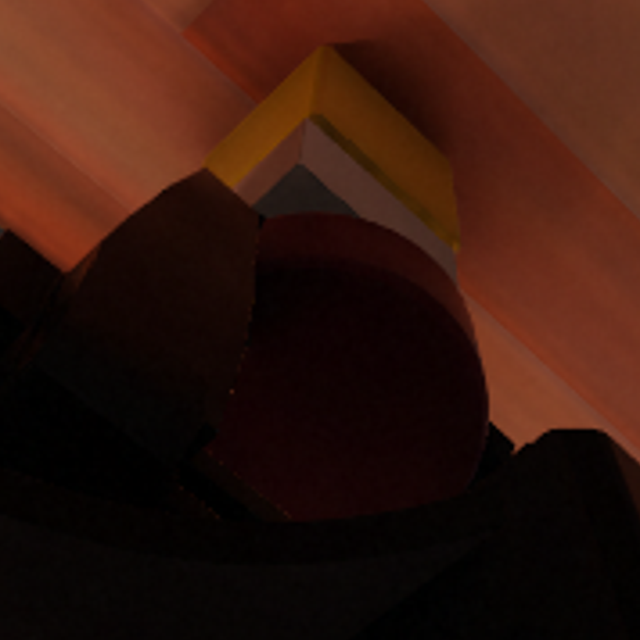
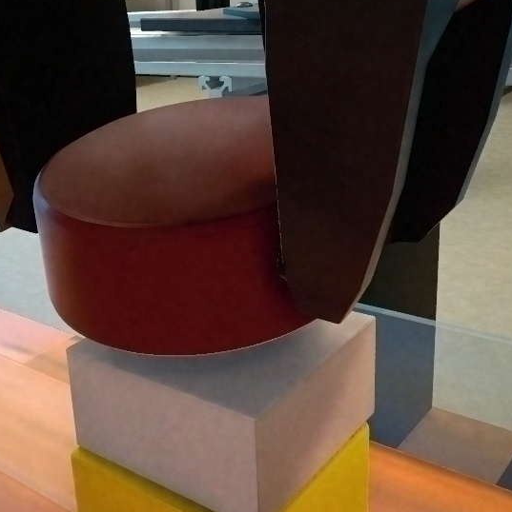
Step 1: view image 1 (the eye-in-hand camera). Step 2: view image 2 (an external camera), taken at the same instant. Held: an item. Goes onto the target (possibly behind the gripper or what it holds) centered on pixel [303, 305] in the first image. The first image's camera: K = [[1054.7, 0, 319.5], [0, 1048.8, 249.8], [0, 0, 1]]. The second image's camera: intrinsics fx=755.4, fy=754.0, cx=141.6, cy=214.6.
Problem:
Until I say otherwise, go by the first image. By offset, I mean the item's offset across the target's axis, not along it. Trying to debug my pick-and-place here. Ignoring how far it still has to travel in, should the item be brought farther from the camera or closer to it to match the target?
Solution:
Closer
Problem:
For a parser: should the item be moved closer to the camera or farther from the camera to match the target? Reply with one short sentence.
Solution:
It should be moved closer to the camera.
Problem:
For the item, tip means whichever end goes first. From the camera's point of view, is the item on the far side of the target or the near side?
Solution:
The far side
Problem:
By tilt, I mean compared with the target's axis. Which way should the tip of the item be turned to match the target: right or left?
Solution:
Right
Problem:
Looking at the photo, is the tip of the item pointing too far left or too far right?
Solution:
It's pointing too far left.
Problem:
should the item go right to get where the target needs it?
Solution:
no
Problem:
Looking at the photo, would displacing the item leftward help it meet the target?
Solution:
Yes
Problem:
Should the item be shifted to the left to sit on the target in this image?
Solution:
Yes
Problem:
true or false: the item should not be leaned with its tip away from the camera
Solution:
true
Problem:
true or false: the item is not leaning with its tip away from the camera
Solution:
false
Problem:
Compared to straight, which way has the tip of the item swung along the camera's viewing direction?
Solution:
Away from the camera
